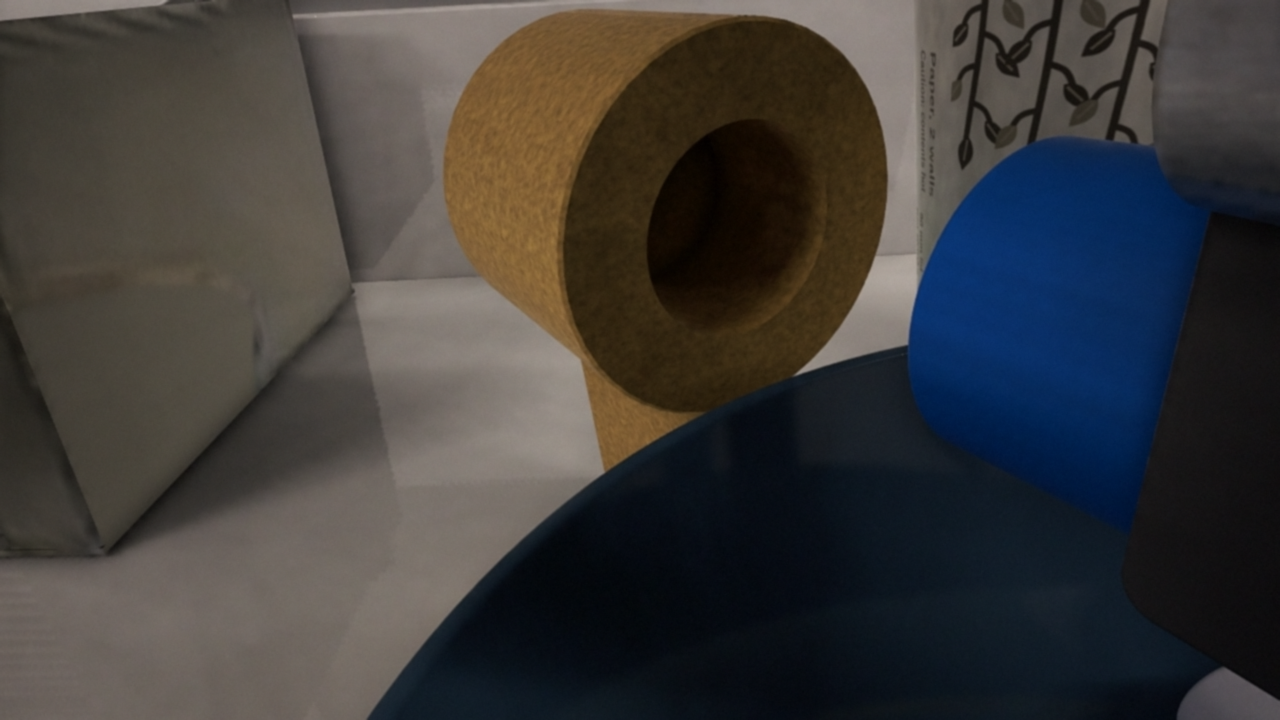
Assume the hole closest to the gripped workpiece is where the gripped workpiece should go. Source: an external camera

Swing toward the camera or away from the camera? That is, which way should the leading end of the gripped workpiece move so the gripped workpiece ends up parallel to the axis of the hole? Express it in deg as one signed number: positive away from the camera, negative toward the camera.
-1
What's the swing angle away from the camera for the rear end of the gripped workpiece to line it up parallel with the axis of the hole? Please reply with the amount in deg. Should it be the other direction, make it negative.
1
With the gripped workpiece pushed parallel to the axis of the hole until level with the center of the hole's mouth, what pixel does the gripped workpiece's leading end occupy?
[727, 197]
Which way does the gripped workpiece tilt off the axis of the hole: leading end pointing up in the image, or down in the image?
Down
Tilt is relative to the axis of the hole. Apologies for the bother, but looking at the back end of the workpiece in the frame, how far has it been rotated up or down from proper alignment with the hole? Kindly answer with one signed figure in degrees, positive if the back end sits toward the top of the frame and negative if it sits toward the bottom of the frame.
+2°
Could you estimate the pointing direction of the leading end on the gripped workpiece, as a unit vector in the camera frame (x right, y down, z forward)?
[-0.50, -0.33, 0.80]
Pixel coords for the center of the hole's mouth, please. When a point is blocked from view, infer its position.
[742, 232]
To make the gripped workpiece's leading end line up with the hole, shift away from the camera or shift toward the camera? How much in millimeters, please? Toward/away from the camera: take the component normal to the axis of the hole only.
Away, 5 mm
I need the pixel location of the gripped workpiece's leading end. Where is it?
[1020, 299]
